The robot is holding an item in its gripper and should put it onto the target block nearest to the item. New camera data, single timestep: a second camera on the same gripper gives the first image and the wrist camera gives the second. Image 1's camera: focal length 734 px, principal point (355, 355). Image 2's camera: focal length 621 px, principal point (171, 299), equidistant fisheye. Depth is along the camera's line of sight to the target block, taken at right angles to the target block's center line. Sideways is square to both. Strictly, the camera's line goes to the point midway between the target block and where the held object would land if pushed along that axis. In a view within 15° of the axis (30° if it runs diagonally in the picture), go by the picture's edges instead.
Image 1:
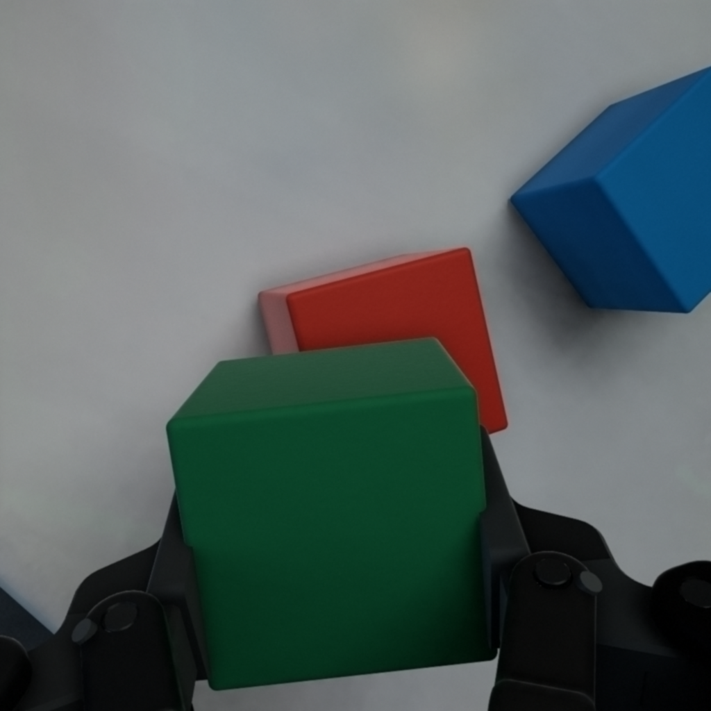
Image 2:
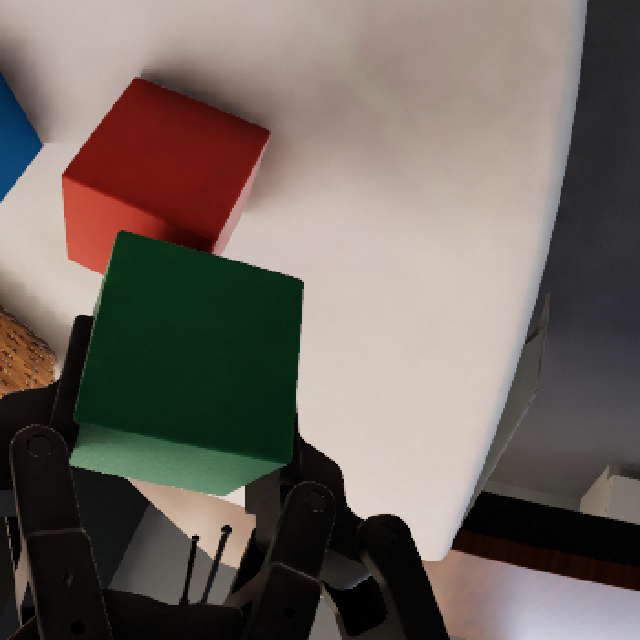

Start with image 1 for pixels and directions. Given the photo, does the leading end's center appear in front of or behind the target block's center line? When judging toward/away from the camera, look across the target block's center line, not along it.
in front

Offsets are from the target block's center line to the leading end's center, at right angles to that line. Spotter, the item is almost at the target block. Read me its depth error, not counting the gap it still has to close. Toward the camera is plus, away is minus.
+8.7 mm

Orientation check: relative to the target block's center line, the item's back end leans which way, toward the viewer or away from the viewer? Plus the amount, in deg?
toward, 10 degrees

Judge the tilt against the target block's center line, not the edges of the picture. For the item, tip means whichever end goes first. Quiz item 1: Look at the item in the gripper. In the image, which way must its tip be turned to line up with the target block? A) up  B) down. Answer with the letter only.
B

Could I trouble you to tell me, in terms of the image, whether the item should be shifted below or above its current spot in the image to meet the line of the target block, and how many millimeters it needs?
Above, 25.6 mm

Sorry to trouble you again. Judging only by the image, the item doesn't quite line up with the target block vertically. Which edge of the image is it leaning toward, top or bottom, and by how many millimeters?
Bottom, 25.6 mm

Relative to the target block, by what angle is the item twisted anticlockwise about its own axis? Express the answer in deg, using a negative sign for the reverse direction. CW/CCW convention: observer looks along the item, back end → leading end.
-7
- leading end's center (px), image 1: (339, 450)
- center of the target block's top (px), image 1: (404, 365)
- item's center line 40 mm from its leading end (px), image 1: (338, 522)
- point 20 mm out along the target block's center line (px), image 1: (434, 374)
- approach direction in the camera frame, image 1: [-0.27, -0.09, 0.96]
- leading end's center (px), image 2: (189, 295)
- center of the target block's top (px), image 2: (130, 252)
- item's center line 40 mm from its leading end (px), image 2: (168, 429)
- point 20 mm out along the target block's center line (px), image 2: (101, 302)
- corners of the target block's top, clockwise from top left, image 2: (59, 174), (215, 242), (191, 318), (65, 260)
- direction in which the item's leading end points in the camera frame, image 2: [0.15, -0.86, 0.48]
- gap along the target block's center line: 11.9 mm
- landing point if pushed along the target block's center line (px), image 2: (205, 263)
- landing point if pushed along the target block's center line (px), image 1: (326, 440)

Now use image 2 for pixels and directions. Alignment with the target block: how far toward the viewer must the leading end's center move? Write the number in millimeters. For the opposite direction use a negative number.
-16.0

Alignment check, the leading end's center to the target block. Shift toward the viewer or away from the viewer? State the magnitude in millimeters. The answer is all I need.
away, 16.0 mm
